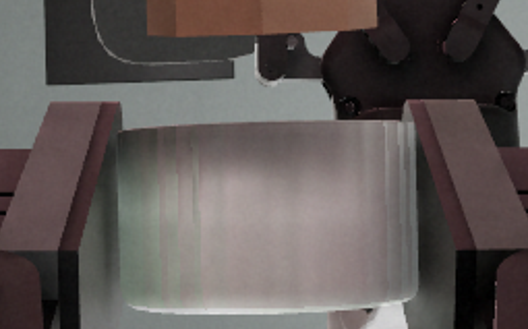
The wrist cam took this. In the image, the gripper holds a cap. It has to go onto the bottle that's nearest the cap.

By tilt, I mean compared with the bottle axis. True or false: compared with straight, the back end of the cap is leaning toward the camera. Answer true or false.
true
